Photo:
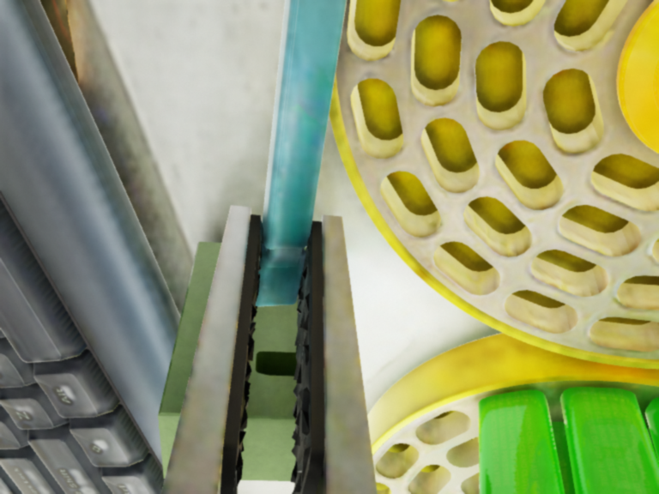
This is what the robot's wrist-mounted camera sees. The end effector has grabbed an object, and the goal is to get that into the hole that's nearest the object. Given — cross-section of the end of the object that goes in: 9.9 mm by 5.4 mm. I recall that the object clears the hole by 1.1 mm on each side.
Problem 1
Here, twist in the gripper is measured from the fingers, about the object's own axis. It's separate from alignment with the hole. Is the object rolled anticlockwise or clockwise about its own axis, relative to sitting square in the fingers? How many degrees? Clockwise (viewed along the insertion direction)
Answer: 13° anticlockwise
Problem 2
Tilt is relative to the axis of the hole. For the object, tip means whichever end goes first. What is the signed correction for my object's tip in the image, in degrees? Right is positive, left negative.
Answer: 4°
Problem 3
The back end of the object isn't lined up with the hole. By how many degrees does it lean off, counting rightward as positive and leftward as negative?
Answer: +4°
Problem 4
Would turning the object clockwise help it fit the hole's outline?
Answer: Yes.
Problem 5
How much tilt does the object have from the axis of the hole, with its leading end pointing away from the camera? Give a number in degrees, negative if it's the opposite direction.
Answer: -1
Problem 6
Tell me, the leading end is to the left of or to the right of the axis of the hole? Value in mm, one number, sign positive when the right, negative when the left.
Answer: -2.9
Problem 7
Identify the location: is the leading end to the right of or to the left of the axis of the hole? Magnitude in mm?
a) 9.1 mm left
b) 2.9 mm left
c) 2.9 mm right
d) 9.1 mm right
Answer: b
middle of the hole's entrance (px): (281, 363)
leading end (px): (272, 300)
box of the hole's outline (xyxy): [255, 351, 307, 376]
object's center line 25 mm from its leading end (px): (286, 200)
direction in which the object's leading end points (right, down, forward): [-0.16, 0.82, 0.55]
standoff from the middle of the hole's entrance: 19.2 mm
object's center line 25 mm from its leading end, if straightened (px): (278, 200)
